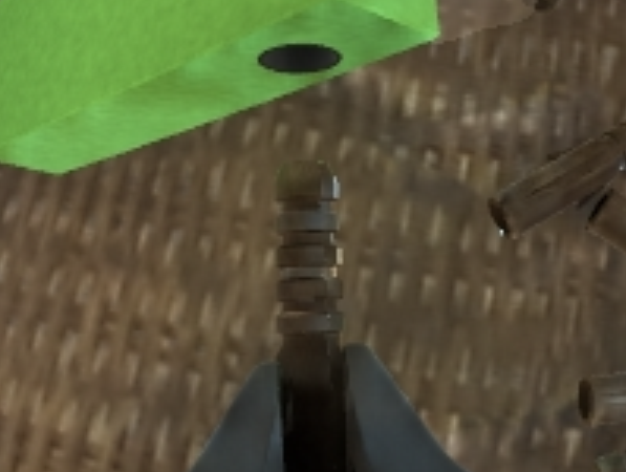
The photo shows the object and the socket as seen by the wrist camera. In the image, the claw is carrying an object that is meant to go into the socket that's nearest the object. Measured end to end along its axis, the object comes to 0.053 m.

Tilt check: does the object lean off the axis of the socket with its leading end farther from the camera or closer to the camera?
Closer
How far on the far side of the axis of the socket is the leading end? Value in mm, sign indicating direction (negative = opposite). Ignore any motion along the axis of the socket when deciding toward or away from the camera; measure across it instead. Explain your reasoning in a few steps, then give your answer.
Leading end at x=304, y=163, socket at x=299, y=59
Gap along the axis ≈ 12.4 mm
Pushed straight in, it lands at x=302, y=81
Its miss has a component of 22.0 px farther from the camera
Scale that way ≈ 2.47 px/mm
Offset = 22.0 / 2.47 = 8.9 mm
Answer: 8.9
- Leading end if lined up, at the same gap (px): x=302, y=147
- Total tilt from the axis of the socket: 4°
